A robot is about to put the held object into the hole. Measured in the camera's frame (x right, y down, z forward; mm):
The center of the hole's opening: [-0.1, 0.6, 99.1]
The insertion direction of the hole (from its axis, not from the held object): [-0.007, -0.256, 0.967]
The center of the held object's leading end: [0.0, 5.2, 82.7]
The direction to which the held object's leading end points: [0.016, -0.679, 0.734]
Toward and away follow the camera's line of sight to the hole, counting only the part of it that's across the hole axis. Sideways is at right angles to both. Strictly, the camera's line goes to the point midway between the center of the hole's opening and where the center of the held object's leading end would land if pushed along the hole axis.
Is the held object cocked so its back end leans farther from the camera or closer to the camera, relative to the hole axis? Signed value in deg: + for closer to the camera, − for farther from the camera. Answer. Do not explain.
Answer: -28

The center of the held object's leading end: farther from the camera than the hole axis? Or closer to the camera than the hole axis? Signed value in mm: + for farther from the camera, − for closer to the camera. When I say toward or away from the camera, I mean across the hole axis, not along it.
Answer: +0.3

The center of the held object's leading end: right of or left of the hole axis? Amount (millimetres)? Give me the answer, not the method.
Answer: Left, 0.1 mm
